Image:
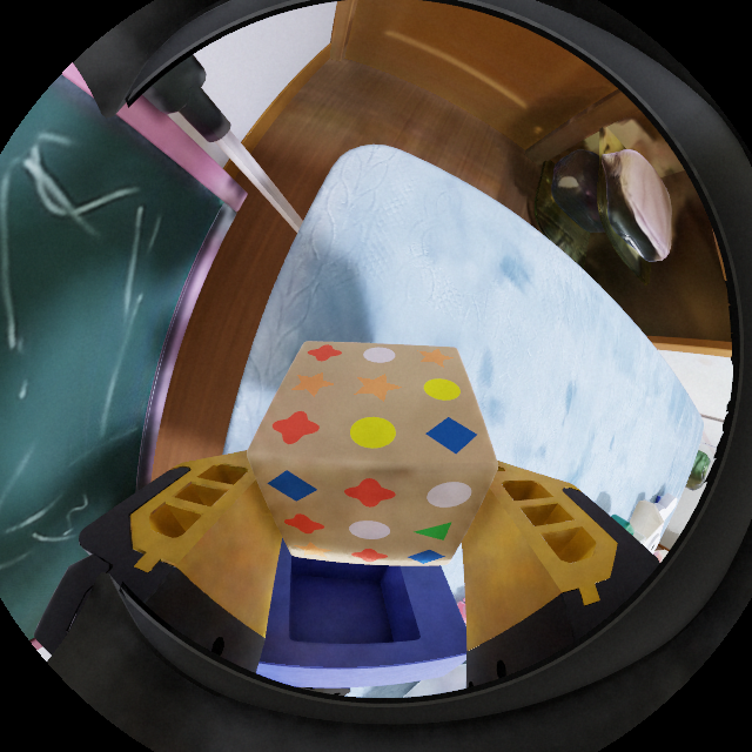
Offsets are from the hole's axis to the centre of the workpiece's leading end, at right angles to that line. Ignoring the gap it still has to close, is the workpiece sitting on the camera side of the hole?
No

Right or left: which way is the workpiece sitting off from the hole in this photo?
left

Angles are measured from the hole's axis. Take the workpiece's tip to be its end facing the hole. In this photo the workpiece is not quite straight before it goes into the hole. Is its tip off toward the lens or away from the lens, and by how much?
Away from the lens, 20°

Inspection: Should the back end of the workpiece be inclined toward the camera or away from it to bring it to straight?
The back end should be inclined 20° away from the camera.

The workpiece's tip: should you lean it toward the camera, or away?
toward

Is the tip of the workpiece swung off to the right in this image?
Yes.

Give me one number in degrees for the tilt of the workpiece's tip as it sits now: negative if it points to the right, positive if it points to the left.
-10°

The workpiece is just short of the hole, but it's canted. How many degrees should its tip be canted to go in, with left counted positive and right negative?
+10°

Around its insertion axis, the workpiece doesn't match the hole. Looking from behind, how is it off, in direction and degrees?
Clockwise by 10°

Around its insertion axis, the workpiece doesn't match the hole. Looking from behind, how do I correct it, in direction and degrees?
Counter-clockwise by 10°

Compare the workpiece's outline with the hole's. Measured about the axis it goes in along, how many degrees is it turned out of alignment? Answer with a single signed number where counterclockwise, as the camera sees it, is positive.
-10 degrees
